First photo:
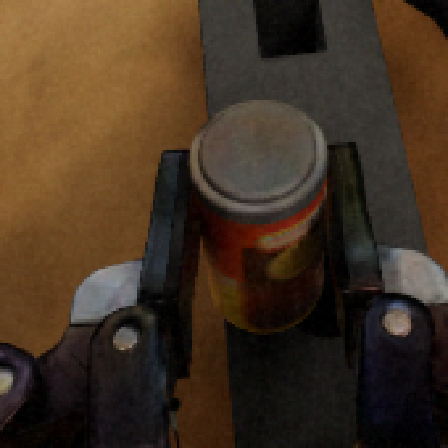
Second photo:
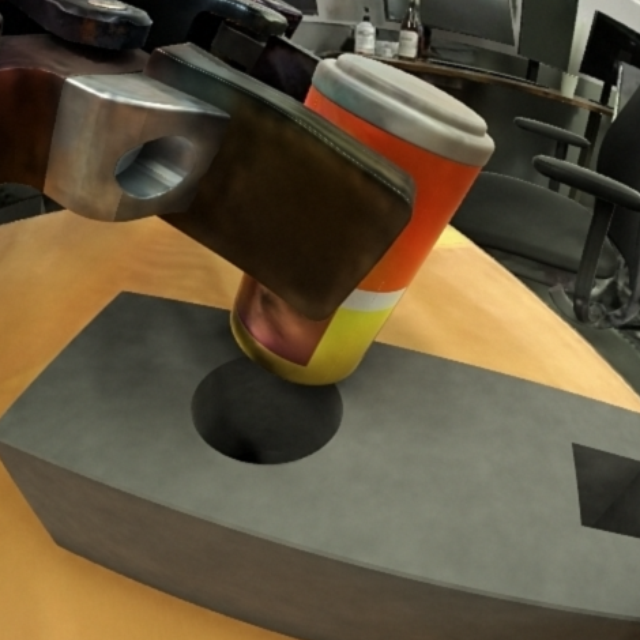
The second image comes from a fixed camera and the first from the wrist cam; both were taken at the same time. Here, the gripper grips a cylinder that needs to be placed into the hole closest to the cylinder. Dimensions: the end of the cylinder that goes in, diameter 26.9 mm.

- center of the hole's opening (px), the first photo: (328, 275)
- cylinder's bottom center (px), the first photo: (267, 277)
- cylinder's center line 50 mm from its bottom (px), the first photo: (258, 149)
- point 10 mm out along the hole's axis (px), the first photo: (329, 267)
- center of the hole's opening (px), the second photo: (267, 403)
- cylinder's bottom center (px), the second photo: (296, 333)
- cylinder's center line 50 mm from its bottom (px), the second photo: (413, 90)
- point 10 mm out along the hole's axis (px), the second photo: (267, 360)
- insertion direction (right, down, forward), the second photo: [-0.01, 0.71, 0.71]
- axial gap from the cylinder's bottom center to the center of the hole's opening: 5.5 mm
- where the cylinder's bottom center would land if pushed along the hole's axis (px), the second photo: (294, 355)
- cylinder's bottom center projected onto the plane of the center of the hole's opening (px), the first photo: (267, 281)
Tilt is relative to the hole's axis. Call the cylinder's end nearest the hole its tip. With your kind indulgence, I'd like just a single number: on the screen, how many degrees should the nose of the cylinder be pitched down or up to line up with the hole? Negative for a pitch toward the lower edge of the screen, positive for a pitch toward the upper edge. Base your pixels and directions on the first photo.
+17.7°
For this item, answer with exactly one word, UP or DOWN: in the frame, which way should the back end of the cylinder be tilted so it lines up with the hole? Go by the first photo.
DOWN
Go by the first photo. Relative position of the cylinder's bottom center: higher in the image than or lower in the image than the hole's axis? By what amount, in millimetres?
lower, 1.4 mm
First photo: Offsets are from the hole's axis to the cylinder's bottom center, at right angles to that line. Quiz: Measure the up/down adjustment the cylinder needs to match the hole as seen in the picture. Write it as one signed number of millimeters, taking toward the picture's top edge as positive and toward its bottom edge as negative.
+1.4 mm
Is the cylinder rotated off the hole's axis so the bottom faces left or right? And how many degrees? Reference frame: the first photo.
right, 1.2°
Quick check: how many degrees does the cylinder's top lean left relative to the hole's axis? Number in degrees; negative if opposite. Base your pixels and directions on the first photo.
1.2
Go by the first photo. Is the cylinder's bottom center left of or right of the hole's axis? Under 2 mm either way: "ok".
left
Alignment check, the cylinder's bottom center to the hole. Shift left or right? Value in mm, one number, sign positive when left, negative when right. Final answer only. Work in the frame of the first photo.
-14.7
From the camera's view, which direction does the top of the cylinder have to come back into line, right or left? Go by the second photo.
Left
